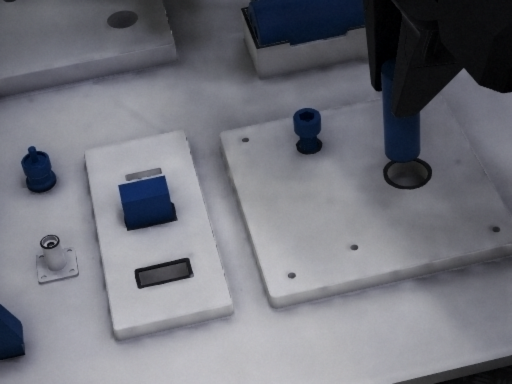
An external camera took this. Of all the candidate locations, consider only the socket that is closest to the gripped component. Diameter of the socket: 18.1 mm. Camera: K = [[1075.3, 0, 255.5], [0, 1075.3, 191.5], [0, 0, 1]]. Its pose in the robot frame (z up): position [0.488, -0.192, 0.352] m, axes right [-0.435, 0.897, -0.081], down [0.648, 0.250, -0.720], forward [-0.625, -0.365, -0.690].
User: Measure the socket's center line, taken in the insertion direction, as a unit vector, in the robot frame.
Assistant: [0.00, 0.00, -1.00]

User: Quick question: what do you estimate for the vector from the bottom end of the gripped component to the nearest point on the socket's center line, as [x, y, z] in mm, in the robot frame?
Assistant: [2.1, 3.3, 0.0]

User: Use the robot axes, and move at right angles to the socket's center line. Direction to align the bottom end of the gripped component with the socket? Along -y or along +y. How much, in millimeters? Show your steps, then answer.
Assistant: Move right ≈ 2.4 mm, along [-0.33, 0.94, 0.00]
Move farther from the camera ≈ -3.0 mm, along [-0.94, -0.33, 0.00]
y: 2.4 × 0.94 + -3.0 × -0.33 = 3.2 mm
Answer: 3.2 mm +y

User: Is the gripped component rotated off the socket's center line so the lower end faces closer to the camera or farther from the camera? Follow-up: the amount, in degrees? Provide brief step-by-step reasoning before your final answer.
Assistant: If it were straight, the gripped component would be seen about 48° from end-on
It's seen about 45° from end-on
Its back end leans 48 - 45 = 3° closer to the camera, so its lower end points farther from the camera
Answer: 3° farther

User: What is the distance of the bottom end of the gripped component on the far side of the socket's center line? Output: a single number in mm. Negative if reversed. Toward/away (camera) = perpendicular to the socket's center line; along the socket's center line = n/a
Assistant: 3.0

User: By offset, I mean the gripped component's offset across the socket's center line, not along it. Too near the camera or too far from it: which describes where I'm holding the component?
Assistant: Too far from it.

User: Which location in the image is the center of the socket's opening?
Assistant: [407, 172]

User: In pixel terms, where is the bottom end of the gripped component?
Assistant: [402, 151]

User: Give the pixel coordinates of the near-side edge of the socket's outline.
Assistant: [407, 186]

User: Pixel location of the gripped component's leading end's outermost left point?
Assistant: [384, 151]

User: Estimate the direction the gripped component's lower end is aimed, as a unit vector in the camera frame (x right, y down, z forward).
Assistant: [0.12, 0.68, 0.72]

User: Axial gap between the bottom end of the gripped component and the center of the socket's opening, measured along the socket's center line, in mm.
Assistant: 10.2 mm

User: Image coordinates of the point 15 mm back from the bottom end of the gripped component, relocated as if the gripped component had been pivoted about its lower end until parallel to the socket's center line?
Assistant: [403, 125]

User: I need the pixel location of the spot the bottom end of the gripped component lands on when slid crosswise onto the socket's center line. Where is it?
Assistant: [407, 155]

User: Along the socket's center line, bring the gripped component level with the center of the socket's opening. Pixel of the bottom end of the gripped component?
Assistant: [402, 167]
